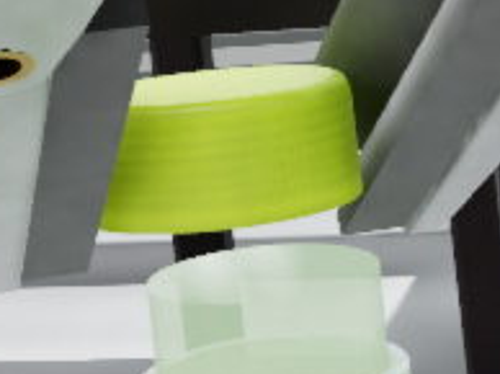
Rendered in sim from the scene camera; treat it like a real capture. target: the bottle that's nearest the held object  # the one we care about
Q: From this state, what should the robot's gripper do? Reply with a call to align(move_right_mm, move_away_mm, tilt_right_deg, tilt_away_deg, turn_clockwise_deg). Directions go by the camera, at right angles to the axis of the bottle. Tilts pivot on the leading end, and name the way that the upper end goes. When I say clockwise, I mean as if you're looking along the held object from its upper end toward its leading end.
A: align(3.7, 2.9, 0, -2, 0)
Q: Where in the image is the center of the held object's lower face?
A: (221, 203)
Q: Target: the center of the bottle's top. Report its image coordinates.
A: (262, 272)
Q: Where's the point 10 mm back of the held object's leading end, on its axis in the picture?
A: (211, 111)
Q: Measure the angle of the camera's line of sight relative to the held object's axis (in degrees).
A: 80°
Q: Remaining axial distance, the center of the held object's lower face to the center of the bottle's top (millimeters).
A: 8.8 mm
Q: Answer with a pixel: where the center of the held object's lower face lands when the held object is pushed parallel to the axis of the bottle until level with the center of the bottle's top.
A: (229, 282)
